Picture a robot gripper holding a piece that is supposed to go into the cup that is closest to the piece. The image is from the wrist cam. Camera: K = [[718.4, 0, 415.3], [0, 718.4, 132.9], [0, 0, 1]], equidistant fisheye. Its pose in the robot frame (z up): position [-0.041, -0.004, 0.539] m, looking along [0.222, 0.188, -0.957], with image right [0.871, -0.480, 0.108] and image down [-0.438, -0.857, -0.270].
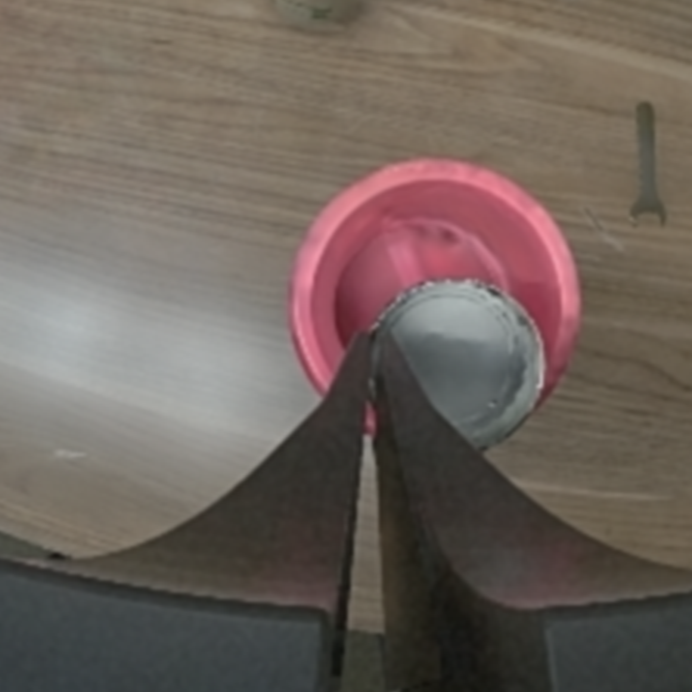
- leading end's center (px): (446, 359)
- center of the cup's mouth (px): (439, 303)
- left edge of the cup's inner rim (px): (311, 302)
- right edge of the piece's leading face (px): (526, 357)
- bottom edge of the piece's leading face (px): (445, 437)
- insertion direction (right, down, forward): [-0.11, 0.27, 0.96]
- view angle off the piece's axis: 11.3 degrees
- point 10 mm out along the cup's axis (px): (446, 301)
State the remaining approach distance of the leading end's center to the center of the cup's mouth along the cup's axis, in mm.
Can't tell exactly when looking along the axis: roughly 0 to 9 mm. A side view would help.
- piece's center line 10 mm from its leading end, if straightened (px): (453, 360)
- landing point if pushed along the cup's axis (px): (442, 358)
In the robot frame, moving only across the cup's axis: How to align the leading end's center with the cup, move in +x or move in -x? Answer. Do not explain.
+x
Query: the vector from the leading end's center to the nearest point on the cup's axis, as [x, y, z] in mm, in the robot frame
[5.7, 11.6, 0.0]
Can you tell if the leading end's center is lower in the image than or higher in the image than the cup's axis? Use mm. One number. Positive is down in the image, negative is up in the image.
12.9
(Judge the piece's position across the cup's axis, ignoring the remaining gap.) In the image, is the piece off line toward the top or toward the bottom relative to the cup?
Toward the bottom
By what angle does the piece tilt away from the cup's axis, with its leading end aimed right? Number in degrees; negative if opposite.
1.3
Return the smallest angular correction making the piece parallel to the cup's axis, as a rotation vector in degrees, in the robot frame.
[-5, 4, 0]
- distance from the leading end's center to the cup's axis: 12.9 mm
